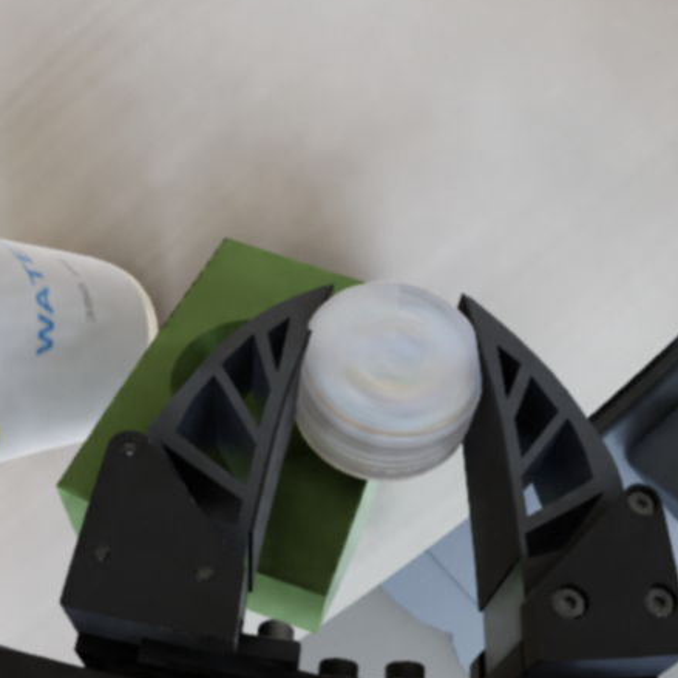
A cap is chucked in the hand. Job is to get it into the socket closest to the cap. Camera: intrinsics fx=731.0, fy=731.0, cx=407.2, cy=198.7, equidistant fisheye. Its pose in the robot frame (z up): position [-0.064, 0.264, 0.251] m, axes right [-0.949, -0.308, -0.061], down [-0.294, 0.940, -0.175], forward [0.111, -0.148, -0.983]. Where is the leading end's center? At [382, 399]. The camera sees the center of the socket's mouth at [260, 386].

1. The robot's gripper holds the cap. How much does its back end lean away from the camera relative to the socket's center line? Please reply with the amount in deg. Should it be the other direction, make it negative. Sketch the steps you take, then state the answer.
If it were straight, the cap would be seen about 38° from end-on
It's seen about 28° from end-on
Its back end leans 38 - 28 = 10° nearer to the camera, so its leading end points further from the camera
So: -10

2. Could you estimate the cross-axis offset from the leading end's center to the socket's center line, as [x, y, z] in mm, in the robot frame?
[29.5, 0.1, 0.1]

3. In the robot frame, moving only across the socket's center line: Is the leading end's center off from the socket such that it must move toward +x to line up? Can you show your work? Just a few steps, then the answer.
Move to the right ≈ -28.7 mm, along [-0.97, -0.17, -0.17]
Move further from the camera ≈ 6.9 mm, along [0.24, -0.69, -0.68]
x: -28.7 × -0.97 + 6.9 × 0.24 = 29.5 mm
So: yes

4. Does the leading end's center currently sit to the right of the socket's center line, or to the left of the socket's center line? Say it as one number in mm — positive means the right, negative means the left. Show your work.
Leading end at [382, 399], socket at [260, 386]
Gap along the axis ≈ 10.9 mm
Pushed straight in, it lands at [375, 426]
Its miss has a component of 119.6 px to the right
Scale that way ≈ 4.17 px/mm
Offset = 119.6 / 4.17 = 28.7 mm
So: 28.7

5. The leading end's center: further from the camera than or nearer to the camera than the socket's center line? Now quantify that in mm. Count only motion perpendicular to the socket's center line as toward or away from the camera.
nearer, 6.9 mm

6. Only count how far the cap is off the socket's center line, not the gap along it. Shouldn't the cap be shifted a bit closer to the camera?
No

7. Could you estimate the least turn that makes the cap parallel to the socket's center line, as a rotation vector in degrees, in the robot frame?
[9, 1, 1]
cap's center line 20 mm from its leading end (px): [395, 355]
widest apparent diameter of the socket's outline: 181 px
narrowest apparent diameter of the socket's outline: 143 px
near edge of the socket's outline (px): [244, 462]
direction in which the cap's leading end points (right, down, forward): [-0.16, 0.67, 0.72]
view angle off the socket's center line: 37 degrees
